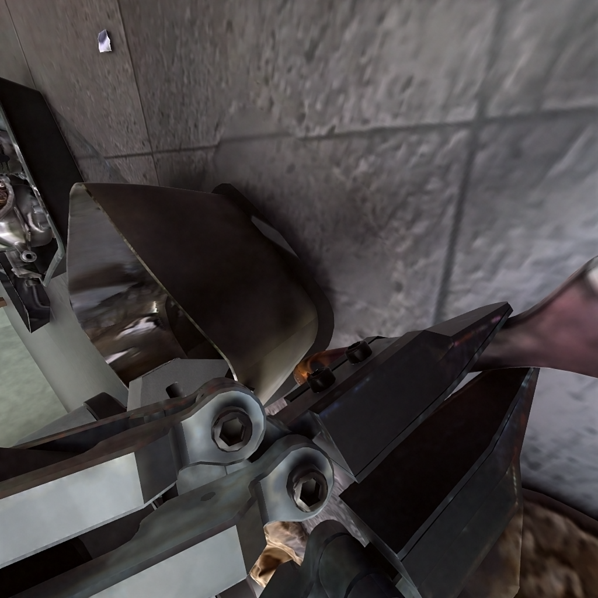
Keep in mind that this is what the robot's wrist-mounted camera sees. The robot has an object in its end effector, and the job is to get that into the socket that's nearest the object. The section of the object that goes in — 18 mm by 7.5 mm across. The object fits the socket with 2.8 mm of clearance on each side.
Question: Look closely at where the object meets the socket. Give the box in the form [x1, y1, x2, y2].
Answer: [140, 280, 370, 510]
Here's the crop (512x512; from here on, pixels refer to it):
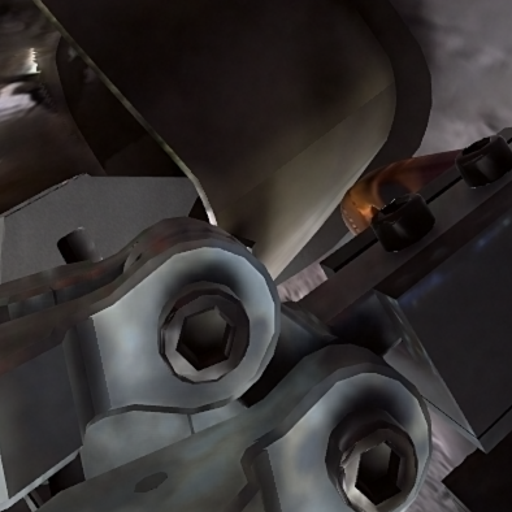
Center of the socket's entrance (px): [82, 257]
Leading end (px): [353, 214]
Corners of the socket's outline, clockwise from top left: [54, 242], [83, 224], [110, 272], [82, 292]
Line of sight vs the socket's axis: 18 degrees
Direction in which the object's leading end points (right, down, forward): [-0.54, 0.30, 0.78]
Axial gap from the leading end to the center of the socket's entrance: 17.27 cm
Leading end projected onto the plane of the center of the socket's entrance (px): [90, 257]
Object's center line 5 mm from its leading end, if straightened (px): [368, 212]
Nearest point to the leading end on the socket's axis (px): [343, 215]
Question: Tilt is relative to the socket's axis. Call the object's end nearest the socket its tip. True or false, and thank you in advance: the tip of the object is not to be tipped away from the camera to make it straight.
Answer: True
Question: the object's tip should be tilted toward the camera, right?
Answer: yes
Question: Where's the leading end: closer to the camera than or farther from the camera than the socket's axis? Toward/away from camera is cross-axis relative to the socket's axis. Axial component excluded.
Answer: Farther
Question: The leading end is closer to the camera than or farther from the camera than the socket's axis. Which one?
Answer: Farther
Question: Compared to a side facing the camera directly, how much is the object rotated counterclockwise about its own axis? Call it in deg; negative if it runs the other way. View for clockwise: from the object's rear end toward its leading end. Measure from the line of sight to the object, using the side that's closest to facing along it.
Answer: 26
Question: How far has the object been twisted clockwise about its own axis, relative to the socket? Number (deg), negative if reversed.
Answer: -1
